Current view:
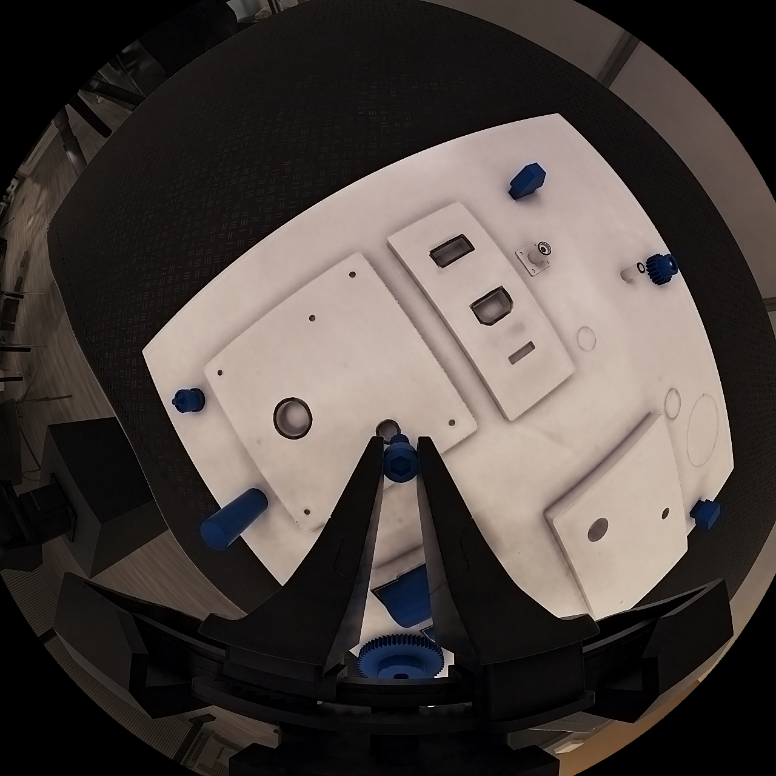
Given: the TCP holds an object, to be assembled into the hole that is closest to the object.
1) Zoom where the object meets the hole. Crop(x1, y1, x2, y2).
crop(360, 390, 460, 490)
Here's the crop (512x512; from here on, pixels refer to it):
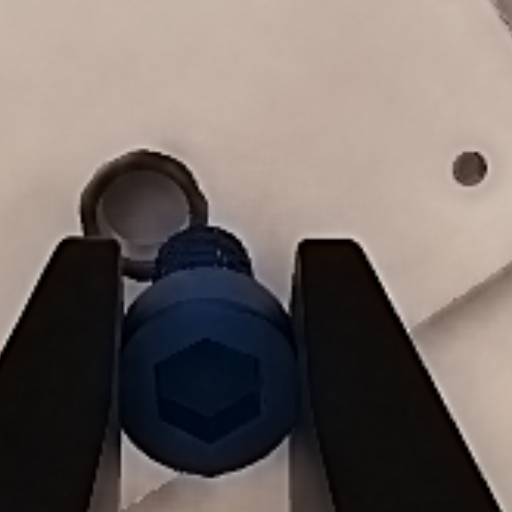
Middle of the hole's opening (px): (143, 216)
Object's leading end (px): (202, 270)
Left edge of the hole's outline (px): (96, 216)
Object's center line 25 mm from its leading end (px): (206, 376)
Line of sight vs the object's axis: 17 degrees
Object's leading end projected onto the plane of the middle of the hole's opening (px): (200, 232)
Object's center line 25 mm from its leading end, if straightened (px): (206, 343)
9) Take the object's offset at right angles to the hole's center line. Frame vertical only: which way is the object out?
Toward the bottom
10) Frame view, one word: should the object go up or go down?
up
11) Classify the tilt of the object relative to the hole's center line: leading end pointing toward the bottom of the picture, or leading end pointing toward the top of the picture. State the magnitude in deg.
Up, 5 degrees
